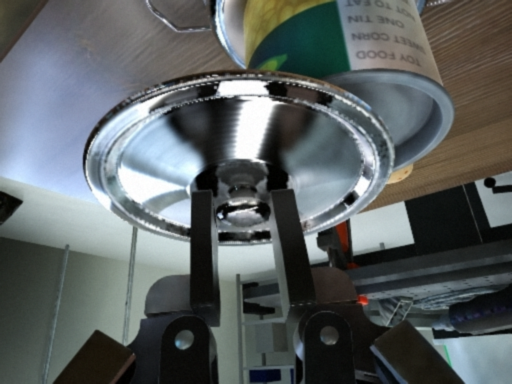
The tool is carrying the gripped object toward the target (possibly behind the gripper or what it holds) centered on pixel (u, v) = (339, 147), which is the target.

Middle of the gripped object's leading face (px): (242, 181)
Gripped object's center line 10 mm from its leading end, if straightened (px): (243, 208)
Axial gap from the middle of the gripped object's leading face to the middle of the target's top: 7.9 mm
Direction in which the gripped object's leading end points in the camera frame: [-0.05, -0.86, 0.51]
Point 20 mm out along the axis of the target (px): (349, 202)
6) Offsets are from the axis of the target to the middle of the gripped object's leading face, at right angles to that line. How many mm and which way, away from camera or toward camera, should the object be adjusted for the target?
1.5 mm toward the camera.
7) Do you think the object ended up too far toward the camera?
No
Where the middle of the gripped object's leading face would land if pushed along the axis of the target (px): (241, 161)
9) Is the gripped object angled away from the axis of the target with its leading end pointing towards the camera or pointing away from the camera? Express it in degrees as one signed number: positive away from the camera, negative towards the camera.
+6
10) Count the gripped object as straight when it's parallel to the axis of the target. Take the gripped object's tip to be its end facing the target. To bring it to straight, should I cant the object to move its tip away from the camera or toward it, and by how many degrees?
Tip toward the camera, 6°
